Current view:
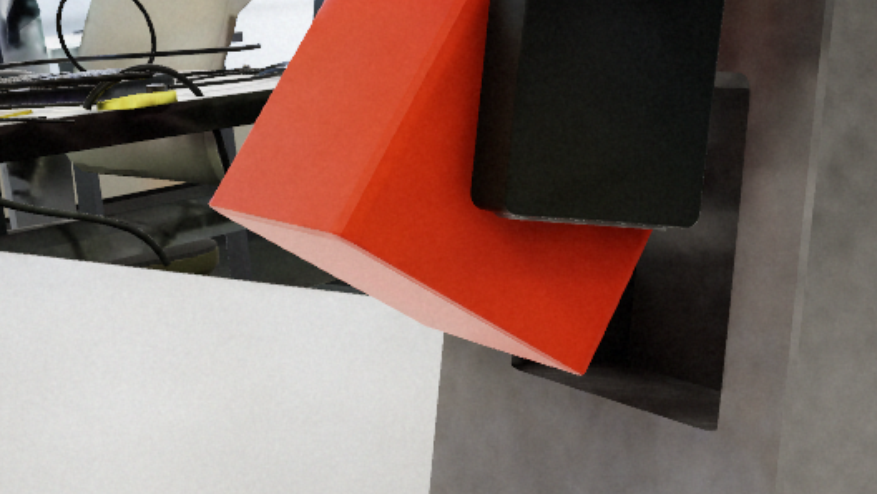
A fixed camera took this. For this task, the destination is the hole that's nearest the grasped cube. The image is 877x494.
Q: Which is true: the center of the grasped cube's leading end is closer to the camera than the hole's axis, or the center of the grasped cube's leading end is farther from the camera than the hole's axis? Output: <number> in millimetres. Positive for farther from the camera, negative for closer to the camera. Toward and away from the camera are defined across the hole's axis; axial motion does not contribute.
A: 0.3

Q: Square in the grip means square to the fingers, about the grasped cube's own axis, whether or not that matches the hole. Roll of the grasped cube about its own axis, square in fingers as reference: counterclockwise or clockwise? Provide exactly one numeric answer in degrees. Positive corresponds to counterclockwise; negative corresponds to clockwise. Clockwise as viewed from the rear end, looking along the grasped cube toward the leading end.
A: 0

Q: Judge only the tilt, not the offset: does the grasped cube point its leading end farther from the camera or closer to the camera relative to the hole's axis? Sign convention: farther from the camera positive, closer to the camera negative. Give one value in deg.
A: 1

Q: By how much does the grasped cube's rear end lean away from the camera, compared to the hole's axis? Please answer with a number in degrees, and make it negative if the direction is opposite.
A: -1

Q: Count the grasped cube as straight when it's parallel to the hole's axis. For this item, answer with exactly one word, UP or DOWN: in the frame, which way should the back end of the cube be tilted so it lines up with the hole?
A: DOWN

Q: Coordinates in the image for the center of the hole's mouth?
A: x=619, y=235

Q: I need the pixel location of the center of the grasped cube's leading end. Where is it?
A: x=564, y=225

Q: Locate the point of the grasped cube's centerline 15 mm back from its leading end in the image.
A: x=456, y=154

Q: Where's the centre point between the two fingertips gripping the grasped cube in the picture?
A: x=487, y=212

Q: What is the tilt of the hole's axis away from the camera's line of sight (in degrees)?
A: 51

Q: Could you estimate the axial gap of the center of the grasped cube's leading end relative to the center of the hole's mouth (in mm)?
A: 7.2

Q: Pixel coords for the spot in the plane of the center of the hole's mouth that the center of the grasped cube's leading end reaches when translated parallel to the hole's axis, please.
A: x=618, y=228
